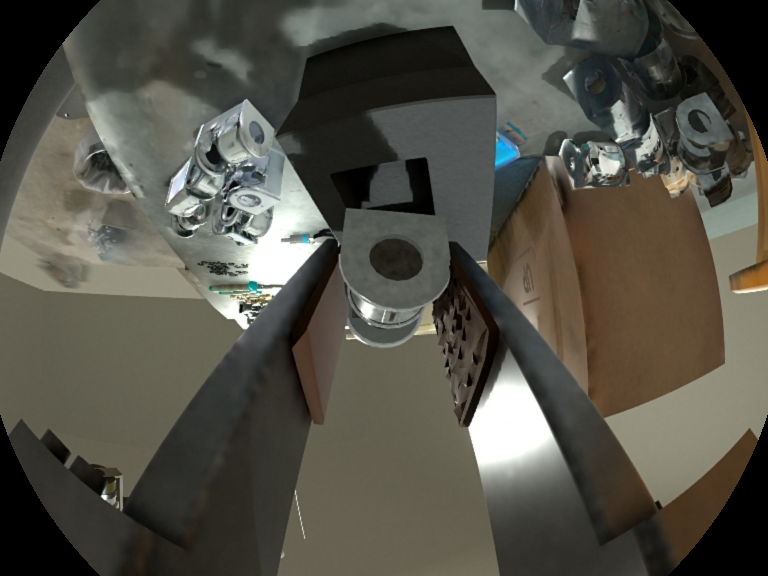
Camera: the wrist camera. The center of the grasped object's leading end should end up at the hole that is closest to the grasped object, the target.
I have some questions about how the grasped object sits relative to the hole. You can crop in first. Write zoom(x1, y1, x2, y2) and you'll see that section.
zoom(220, 120, 490, 390)
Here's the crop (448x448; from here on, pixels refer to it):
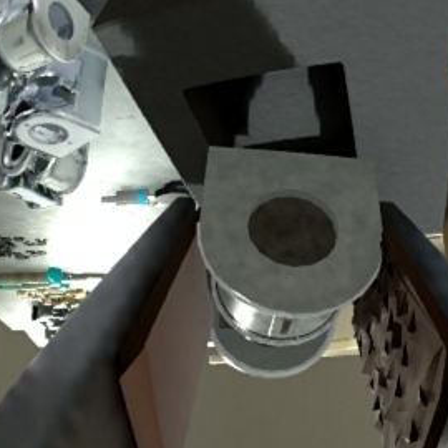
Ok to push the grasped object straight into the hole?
No. Twist the grasped object 19° counterclockwise, as seen from its rear end. Then guide it straight in.
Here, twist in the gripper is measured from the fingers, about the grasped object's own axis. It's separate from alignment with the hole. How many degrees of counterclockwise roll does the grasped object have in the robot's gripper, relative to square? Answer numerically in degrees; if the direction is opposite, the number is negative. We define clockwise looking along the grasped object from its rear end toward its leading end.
-5
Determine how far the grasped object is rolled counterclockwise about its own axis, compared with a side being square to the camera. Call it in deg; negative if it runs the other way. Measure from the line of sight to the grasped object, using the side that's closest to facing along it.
-6
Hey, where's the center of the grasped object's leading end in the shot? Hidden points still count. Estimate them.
(280, 213)
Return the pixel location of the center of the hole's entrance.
(281, 143)
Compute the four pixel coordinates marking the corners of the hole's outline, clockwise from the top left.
(180, 89), (342, 61), (362, 190), (238, 204)
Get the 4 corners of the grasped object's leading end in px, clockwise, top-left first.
(209, 146), (372, 160), (330, 261), (211, 254)
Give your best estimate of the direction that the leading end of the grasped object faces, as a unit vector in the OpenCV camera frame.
[0.02, -0.89, 0.45]
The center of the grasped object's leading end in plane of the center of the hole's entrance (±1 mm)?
no
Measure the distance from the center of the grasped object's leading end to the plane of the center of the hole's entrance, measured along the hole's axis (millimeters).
19.5
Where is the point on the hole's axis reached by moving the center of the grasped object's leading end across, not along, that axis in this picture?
(279, 212)
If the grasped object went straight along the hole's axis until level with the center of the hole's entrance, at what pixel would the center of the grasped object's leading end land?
(282, 144)
